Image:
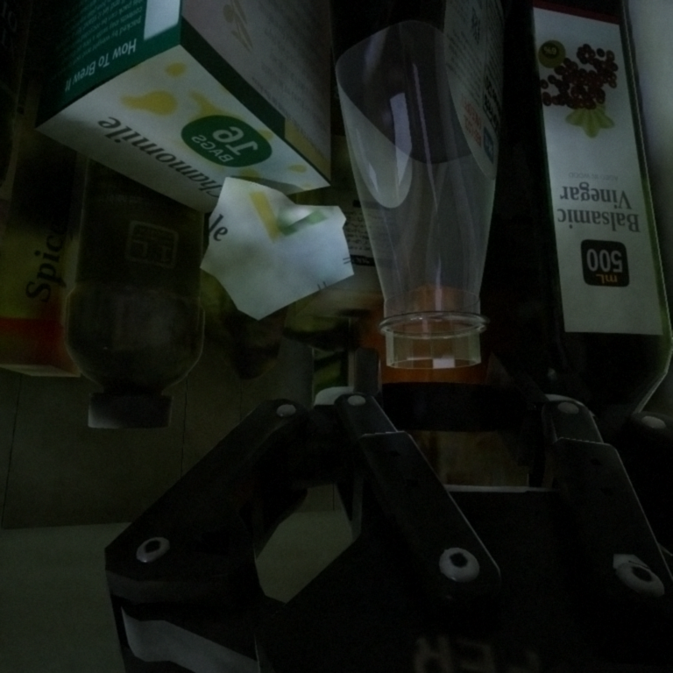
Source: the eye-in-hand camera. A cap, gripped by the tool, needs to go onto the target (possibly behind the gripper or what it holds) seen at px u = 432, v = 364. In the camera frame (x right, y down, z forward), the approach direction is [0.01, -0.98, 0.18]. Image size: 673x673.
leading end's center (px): x=434, y=385
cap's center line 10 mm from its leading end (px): x=434, y=414
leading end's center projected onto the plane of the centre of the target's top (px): x=433, y=362

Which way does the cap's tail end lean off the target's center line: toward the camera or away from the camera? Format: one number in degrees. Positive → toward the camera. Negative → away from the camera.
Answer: -1

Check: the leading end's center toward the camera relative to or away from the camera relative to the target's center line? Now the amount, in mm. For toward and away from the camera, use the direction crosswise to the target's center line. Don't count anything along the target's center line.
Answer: Can't tell exactly from this view: somewhere between 11.0 mm toward and 2.0 mm away. I'd look again from closer, or from another side.
